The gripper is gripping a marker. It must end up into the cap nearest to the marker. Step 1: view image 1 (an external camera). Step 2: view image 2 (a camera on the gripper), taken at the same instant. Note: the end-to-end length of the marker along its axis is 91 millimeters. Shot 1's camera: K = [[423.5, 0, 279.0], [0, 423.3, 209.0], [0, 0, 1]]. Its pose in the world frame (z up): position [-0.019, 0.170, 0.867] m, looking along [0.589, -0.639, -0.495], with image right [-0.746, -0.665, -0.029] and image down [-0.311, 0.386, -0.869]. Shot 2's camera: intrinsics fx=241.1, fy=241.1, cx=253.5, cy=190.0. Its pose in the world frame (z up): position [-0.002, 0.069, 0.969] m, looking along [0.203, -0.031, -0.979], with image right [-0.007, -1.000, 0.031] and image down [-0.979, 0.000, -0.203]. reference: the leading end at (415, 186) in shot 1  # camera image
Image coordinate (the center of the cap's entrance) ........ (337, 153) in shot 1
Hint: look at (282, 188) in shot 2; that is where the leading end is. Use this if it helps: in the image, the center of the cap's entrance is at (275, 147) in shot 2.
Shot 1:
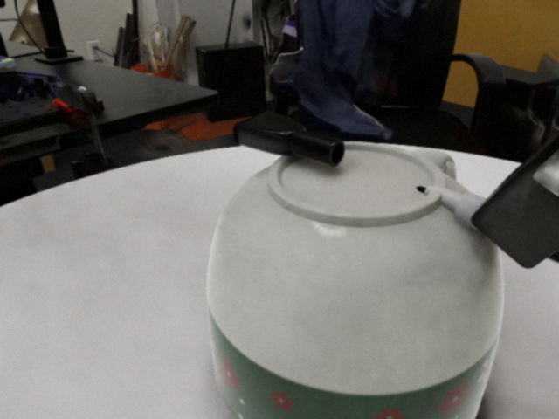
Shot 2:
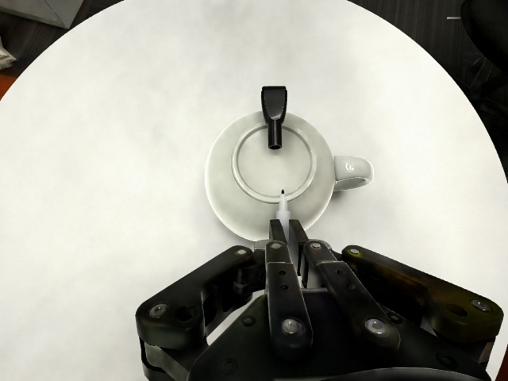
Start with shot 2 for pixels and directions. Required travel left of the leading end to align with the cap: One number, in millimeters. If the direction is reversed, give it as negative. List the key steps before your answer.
Leading end at (282, 188), cap at (275, 147)
Gap along the axis ≈ 28.9 mm
Pushed straight in, it lands at (281, 150)
Its miss has a component of 6.3 px right
Scale that way ≈ 1.38 px/mm
Offset = 6.3 / 1.38 = 4.6 mm
Answer: 4.6
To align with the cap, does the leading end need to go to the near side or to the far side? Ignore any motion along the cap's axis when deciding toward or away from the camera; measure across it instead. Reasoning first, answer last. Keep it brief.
Shot 2: leading end at (282, 188), cap at (275, 147)
Shot 1: leading end at (415, 186), cap at (337, 153)
Let g be the gap along the axis, d the offset away from shot 2's camera, and s the offset to the right in shot 2
s ≈ 4.6 mm
In shot 2 it looks 29.6 mm out along the axis: 0.93 g + 0.36 d - 0.01 s = 29.6
In shot 1 it looks 3.5 mm across the axis (down is positive): 0.83 d - 0.56 s = 3.5
Solving: g = 29.0 mm, d = 7.3 mm
Answer: Near side
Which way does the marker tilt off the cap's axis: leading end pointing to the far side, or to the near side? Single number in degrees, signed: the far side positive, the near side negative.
-6
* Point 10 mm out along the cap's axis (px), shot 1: (360, 160)
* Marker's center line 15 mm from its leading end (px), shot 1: (457, 204)
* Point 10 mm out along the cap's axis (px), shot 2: (275, 160)
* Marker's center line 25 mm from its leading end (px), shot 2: (283, 223)
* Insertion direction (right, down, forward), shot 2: [-0.01, -0.98, 0.20]
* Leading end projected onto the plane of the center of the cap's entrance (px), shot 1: (345, 165)
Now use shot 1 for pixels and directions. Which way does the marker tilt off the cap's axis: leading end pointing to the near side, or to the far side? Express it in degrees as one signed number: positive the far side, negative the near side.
-3
